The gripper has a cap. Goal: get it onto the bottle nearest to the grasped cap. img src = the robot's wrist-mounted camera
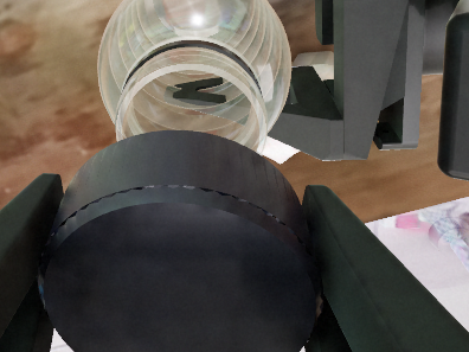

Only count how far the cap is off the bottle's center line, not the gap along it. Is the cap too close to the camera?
Yes.

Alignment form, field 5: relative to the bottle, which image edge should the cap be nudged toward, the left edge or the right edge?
Right edge

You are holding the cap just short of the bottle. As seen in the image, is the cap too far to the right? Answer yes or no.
No

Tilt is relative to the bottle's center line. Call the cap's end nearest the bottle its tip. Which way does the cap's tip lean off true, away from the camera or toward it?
Toward

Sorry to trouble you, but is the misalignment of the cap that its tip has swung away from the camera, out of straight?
No
